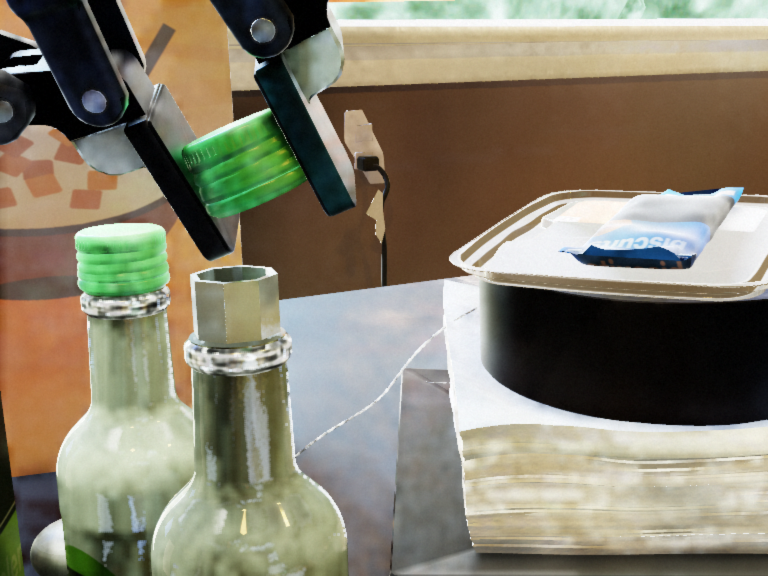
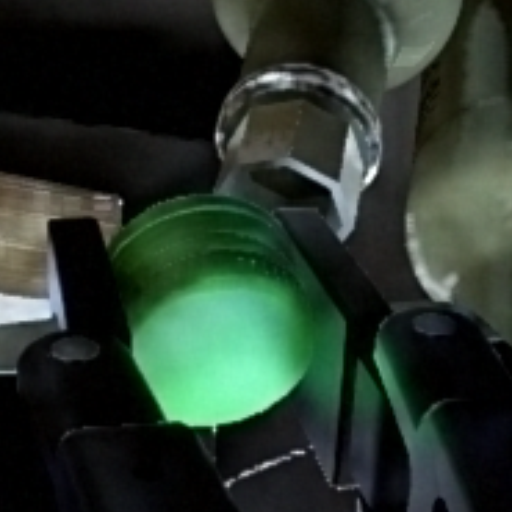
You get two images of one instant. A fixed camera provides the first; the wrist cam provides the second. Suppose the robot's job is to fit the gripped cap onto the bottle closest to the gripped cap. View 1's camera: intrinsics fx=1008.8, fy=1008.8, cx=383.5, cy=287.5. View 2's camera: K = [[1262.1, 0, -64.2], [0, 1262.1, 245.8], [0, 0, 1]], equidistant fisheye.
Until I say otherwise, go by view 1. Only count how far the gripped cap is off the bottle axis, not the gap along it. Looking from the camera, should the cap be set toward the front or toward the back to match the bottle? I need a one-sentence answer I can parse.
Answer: It should be set toward the back.
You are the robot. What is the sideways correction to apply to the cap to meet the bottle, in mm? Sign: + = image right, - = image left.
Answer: -7.9 mm
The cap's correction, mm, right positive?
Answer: -7.9 mm
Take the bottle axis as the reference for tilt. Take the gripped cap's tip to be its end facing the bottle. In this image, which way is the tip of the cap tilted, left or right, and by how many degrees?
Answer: Right, 21 degrees
